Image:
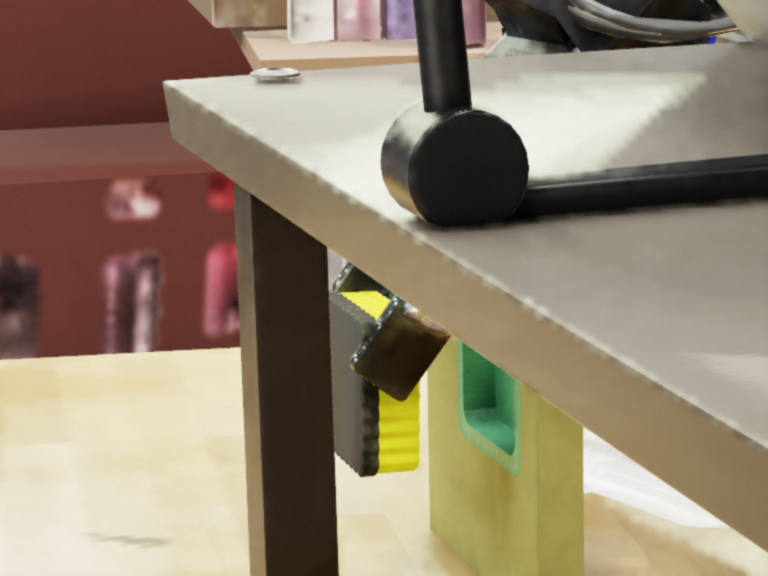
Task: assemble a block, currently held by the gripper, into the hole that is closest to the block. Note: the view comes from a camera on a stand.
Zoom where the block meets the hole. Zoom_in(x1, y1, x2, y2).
zoom_in(320, 140, 720, 540)
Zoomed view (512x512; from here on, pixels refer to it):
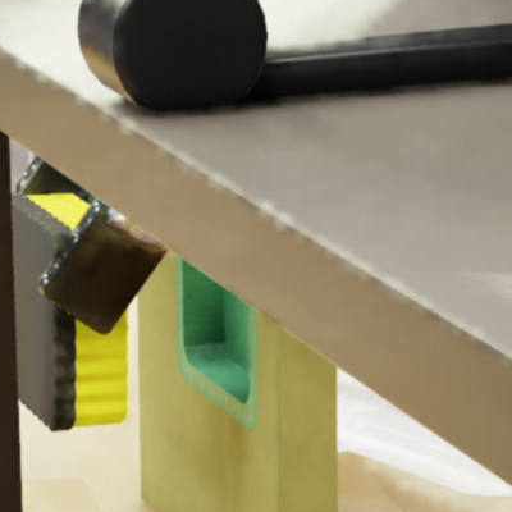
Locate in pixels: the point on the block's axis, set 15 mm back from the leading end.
(42, 309)
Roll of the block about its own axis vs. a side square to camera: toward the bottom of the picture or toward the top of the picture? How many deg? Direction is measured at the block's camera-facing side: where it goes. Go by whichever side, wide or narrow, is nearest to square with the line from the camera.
down, 13.9 deg
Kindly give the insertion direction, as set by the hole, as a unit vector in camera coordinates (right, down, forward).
[0.96, -0.08, 0.27]
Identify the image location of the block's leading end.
(99, 306)
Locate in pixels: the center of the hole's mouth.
(214, 284)
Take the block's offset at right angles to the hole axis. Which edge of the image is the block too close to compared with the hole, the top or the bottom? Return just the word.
bottom
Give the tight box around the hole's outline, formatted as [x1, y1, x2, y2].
[180, 166, 249, 409]
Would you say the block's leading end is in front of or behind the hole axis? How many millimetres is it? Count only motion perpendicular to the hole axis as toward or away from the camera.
0 mm
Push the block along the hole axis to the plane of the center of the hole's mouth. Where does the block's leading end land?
(215, 295)
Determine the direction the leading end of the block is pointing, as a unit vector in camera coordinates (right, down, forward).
[0.96, -0.05, 0.28]
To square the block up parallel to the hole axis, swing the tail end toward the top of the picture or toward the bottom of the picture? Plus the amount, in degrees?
down, 1.3 deg
